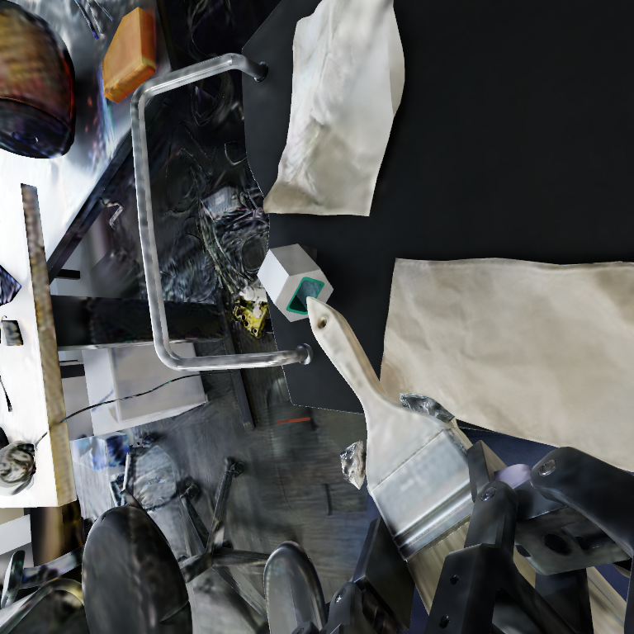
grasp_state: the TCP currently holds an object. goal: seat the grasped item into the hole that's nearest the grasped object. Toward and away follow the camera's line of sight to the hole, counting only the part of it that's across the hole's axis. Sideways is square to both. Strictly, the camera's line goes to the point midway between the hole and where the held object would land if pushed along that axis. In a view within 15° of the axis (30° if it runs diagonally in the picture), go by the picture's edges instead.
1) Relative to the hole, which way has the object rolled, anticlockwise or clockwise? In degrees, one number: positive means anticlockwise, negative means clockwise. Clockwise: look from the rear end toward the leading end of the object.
-10

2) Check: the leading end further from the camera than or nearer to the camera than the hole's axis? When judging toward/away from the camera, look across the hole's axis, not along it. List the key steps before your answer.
Leading end at (312, 299), hole at (305, 296)
Gap along the axis ≈ 12.1 mm
Pushed straight in, it lands at (305, 290)
Its miss has a component of 4.2 px nearer to the camera
Scale that way ≈ 1.01 px/mm
Offset = 4.2 / 1.01 = 4.2 mm
=> Nearer

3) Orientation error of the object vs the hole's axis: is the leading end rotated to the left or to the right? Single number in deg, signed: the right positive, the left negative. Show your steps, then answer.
Leading end at (312, 299)
50 mm back along its center line: (342, 346)
If it were straight, that would be at (345, 342)
The difference has a component of 4.8 px to the left
At about 1.62 px/mm, that's 4.8 / 1.62 = 3.0 mm
Its rear end leans asin(3.0 / 50) = 3° that way, so its leading end points to the right
=> 3

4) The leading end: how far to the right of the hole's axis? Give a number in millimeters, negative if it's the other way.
3.0

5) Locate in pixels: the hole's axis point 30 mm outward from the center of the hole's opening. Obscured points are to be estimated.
(322, 319)

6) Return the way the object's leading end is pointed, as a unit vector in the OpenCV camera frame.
[-0.38, -0.61, 0.69]

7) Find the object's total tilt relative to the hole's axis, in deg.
3
